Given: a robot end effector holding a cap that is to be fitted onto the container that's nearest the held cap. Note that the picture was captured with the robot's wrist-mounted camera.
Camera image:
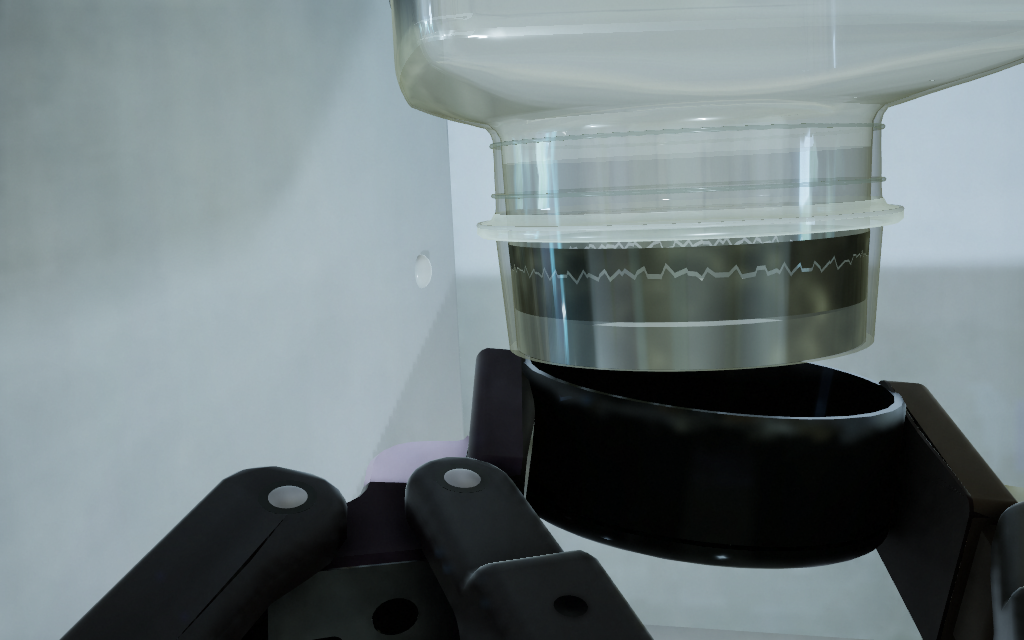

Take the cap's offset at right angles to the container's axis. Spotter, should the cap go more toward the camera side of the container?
Yes
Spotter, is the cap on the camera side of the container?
No
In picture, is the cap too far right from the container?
Yes
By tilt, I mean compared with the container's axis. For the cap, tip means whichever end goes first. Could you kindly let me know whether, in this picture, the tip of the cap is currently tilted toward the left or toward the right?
The tip is tilted toward the right.
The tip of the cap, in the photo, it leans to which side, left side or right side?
right
